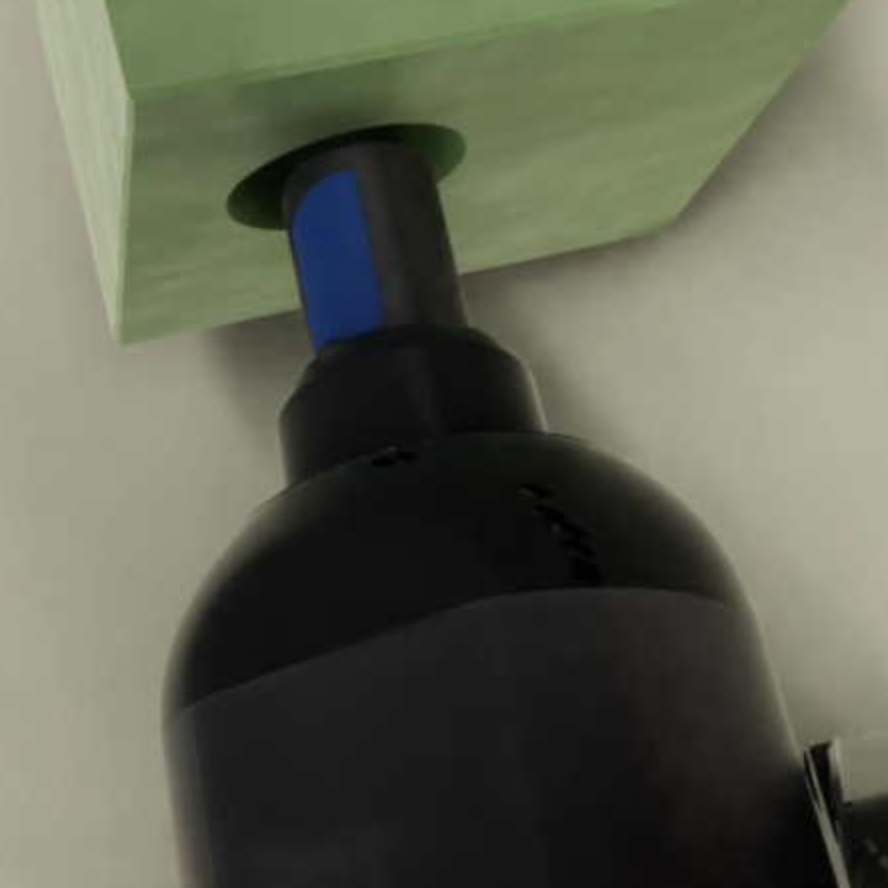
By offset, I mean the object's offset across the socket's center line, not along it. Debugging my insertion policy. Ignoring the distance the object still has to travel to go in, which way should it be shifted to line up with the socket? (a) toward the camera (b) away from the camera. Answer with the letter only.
b
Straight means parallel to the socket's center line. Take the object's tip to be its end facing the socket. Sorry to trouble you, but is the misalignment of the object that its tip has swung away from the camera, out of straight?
Yes
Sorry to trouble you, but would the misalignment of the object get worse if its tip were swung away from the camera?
Yes
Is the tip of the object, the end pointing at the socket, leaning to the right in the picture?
Yes
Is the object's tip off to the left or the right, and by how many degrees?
The right, 3.3°
